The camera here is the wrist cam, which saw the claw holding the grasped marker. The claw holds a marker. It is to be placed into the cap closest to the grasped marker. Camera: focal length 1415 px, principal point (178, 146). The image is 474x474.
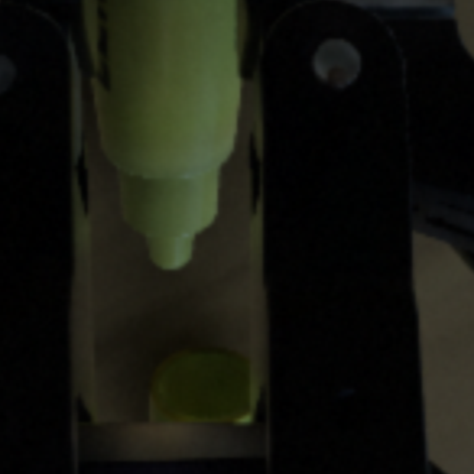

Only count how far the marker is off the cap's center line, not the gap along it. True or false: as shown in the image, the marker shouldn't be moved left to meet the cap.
True
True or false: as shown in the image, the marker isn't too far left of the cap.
False
